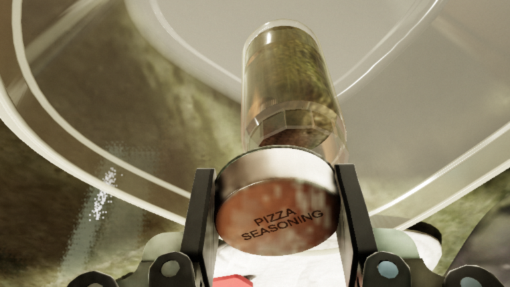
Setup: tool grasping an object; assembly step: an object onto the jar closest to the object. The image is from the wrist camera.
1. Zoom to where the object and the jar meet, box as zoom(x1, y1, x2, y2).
zoom(140, 37, 390, 287)
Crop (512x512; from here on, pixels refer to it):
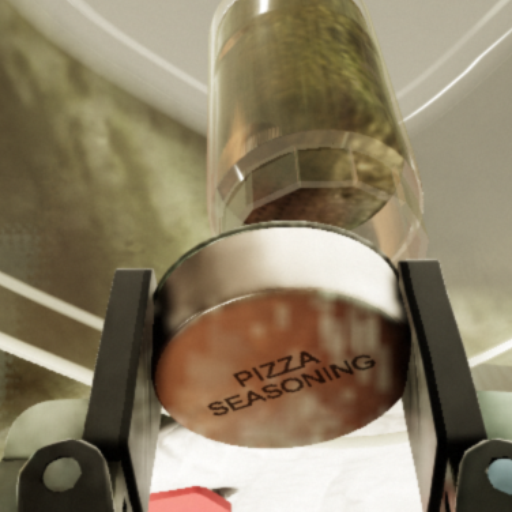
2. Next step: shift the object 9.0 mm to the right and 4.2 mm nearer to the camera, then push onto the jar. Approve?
Yes. It's already straight, so go ahead.
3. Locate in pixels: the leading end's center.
[277, 311]
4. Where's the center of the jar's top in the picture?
[322, 262]
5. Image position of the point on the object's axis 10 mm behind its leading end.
[282, 356]
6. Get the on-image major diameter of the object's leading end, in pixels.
255 px
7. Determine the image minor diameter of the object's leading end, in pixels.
169 px
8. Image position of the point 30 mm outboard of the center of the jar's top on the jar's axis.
[343, 402]
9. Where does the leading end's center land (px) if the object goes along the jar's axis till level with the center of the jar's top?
[275, 284]
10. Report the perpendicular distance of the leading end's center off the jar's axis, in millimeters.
10.0 mm
